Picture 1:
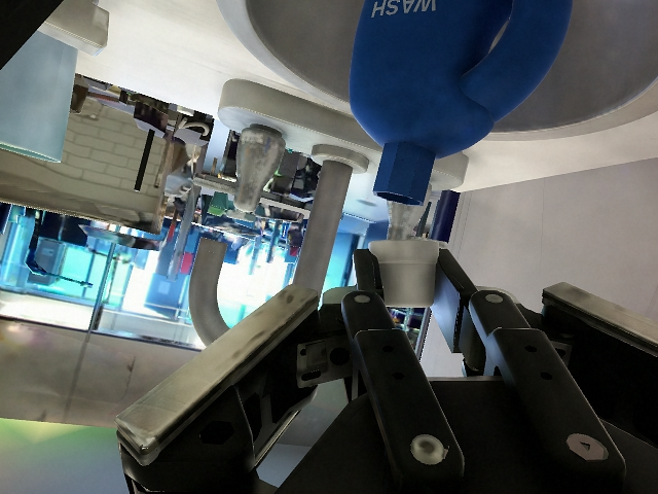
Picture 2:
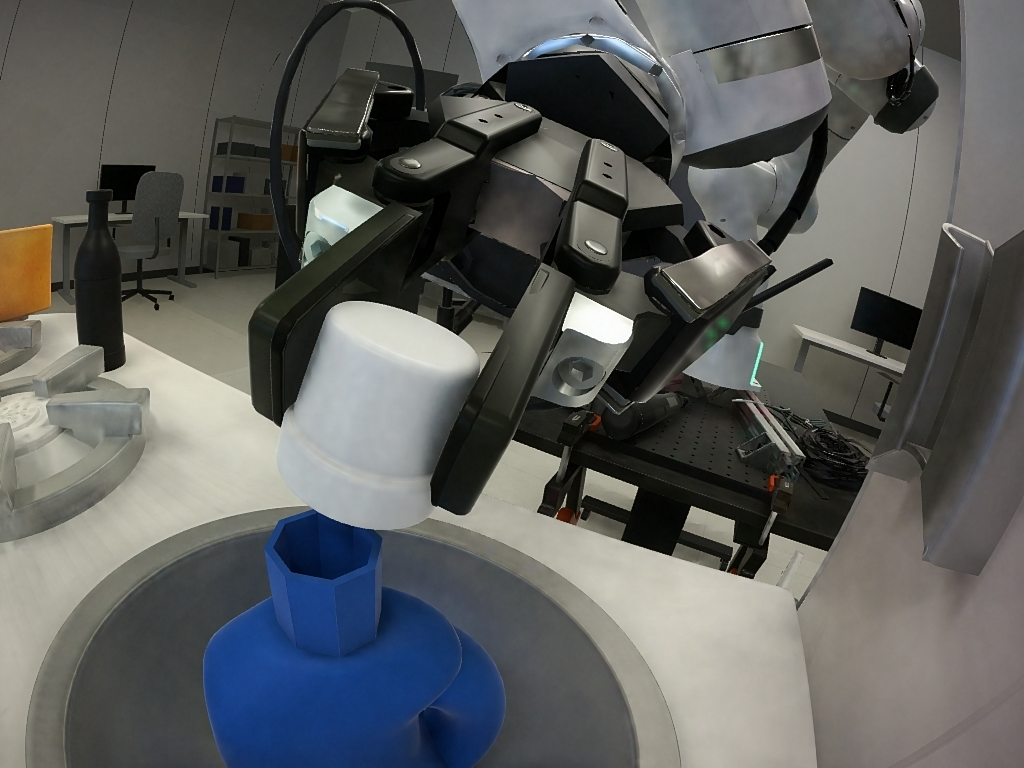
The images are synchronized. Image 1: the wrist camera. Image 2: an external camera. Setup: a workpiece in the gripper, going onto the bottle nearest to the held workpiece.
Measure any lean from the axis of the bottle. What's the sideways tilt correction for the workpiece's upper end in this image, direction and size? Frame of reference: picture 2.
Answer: Left, 13°
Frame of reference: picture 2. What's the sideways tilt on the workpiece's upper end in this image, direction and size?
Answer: Right, 13°
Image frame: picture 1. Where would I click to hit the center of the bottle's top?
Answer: (398, 199)
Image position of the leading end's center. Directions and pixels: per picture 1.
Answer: (403, 242)
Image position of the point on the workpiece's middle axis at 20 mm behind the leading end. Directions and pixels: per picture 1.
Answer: (403, 297)
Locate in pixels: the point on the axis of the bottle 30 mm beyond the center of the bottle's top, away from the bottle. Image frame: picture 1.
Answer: (378, 278)
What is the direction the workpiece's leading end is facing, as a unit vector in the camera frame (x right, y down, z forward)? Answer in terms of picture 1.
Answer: [0.01, -1.00, 0.07]
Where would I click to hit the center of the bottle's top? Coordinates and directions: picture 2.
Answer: (324, 543)
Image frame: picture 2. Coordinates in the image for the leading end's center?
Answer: (358, 471)
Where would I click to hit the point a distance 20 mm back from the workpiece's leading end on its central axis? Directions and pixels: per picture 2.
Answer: (400, 351)
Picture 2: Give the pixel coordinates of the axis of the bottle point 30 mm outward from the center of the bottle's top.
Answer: (324, 373)
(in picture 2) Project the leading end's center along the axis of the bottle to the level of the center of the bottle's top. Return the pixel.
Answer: (357, 548)
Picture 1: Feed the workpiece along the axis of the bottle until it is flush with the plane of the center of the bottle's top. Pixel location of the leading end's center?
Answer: (413, 202)
